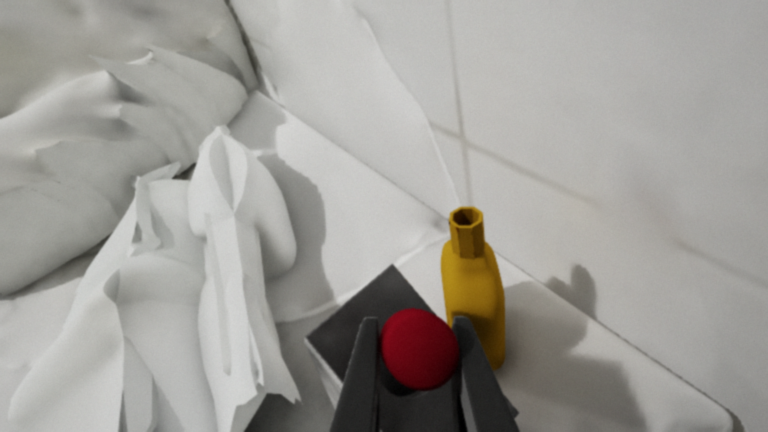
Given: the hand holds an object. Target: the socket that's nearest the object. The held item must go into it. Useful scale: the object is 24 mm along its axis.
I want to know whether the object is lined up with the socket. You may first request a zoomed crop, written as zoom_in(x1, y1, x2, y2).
zoom_in(300, 252, 480, 432)
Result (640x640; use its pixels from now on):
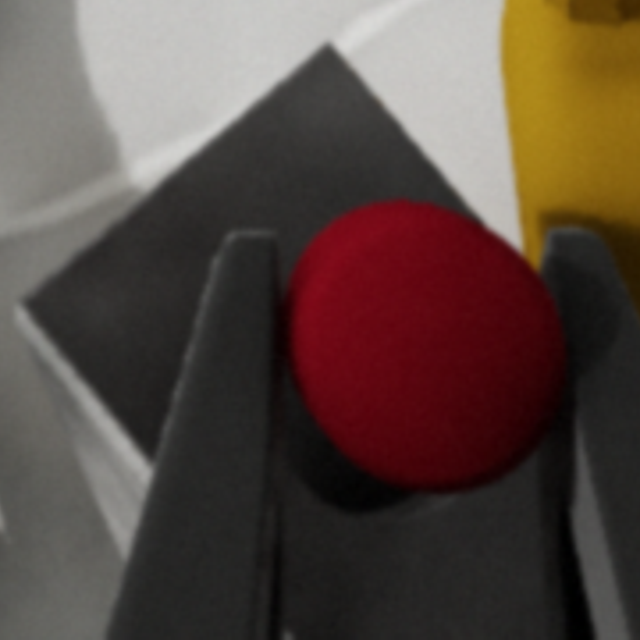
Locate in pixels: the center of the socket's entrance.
[379, 399]
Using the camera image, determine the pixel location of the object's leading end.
[408, 333]
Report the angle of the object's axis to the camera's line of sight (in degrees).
8
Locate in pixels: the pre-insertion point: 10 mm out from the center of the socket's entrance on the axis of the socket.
[405, 399]
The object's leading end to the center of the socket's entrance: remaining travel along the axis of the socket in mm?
Can't tell exactly when looking along the axis: roughly 26 to 42 mm. A side view would help.
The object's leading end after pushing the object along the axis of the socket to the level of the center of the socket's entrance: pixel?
[336, 346]
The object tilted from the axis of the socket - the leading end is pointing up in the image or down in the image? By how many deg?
5 degrees up
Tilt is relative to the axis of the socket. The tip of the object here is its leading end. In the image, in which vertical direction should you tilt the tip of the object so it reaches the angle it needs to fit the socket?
Down
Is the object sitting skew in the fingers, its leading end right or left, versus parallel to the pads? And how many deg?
5 degrees left
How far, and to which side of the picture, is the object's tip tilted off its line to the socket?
5° to the right
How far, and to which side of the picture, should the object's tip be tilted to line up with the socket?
5° to the left
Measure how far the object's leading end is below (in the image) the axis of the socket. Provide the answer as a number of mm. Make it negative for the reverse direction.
-4.2
